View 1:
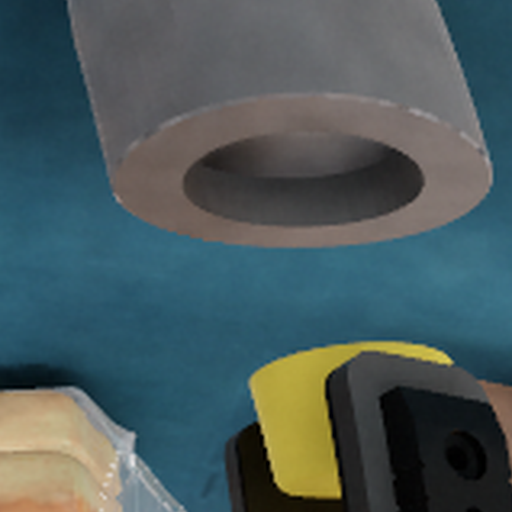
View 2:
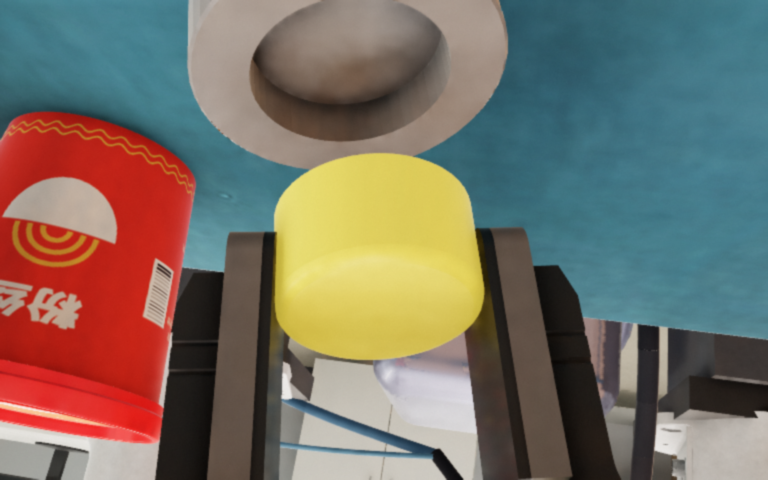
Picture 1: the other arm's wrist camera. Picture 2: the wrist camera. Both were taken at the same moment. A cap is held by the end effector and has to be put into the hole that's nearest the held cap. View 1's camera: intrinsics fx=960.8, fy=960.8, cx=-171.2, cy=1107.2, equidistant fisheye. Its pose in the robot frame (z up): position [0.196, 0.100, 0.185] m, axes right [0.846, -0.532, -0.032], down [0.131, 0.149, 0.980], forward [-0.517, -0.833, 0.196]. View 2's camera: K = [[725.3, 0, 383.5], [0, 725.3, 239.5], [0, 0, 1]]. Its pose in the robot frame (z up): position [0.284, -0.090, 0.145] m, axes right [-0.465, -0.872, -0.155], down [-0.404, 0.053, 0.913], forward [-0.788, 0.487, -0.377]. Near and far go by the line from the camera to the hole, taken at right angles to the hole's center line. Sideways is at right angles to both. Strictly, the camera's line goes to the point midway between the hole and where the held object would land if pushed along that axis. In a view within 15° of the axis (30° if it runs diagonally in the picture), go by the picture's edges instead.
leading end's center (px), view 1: x=350, y=372
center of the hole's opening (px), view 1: x=303, y=184
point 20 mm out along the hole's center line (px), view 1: x=328, y=297
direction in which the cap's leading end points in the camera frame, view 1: [-0.22, -0.90, -0.39]
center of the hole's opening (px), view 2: x=351, y=77
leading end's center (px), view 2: x=373, y=219
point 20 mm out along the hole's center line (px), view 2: x=363, y=164
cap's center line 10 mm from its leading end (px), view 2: x=377, y=272
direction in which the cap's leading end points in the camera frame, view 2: [-0.07, -0.81, 0.59]
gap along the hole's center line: 32.0 mm
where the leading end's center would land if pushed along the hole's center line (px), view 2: x=352, y=71
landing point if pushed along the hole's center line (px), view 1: x=312, y=185
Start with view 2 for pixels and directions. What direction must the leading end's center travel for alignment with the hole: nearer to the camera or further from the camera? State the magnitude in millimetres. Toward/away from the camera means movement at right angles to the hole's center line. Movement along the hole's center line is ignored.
further, 1.5 mm
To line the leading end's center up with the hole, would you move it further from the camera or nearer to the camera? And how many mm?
further, 1.5 mm
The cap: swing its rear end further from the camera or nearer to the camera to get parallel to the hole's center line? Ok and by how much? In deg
further, 5°
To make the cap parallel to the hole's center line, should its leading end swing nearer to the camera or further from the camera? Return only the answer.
nearer
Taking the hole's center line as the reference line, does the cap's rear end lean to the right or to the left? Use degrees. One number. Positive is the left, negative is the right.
+3
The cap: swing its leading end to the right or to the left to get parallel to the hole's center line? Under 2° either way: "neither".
left
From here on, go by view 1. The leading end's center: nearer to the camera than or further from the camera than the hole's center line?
further
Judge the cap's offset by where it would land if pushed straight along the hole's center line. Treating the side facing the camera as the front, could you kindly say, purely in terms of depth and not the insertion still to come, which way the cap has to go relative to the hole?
Toward the front
